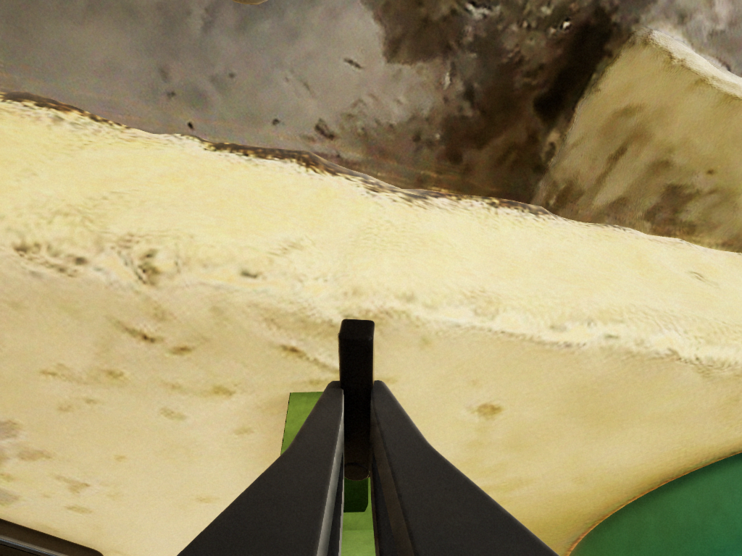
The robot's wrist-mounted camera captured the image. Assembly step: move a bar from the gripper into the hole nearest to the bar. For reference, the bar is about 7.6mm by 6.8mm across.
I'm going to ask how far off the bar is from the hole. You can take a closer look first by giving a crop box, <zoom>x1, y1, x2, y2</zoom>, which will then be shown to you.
<zoom>260, 336, 480, 556</zoom>
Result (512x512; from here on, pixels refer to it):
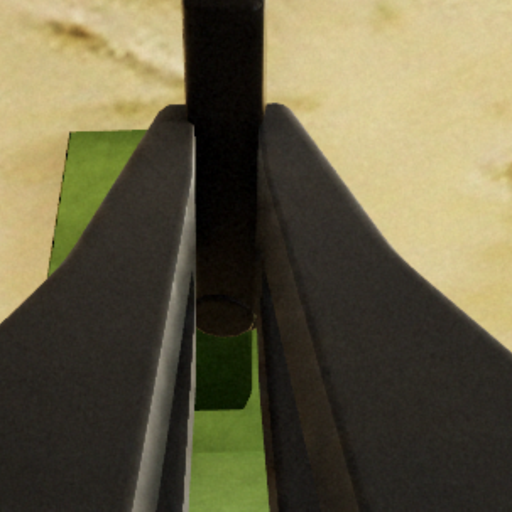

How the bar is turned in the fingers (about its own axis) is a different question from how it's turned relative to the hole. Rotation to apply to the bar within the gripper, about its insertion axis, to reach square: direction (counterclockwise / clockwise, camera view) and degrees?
counterclockwise, 7°

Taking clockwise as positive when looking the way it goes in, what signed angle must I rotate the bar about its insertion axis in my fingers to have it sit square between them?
-7°

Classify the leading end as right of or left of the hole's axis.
Right

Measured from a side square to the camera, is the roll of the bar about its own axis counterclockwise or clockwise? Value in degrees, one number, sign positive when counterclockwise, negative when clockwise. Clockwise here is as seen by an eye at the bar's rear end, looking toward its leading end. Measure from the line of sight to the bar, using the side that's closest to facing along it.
-7

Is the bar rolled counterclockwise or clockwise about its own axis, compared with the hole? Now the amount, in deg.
Clockwise, 5°

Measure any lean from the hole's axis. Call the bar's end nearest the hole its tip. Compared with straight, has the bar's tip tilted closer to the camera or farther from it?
Closer to the camera.

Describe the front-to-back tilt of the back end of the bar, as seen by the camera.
Leaning away from the camera

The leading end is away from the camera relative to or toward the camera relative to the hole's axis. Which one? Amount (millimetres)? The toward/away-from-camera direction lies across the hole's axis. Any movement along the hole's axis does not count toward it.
Toward, 3 mm

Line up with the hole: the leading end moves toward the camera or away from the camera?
Away

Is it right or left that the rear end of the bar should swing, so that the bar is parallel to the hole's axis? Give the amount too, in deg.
Left, 4°

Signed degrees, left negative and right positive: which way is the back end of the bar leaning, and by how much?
+4°
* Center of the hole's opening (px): x=200, y=361
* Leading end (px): x=229, y=311
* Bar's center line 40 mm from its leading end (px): x=226, y=36
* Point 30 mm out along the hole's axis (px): x=175, y=219
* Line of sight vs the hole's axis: 27°
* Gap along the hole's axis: 16 mm
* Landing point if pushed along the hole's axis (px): x=238, y=379
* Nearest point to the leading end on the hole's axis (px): x=188, y=292
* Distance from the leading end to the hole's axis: 5 mm
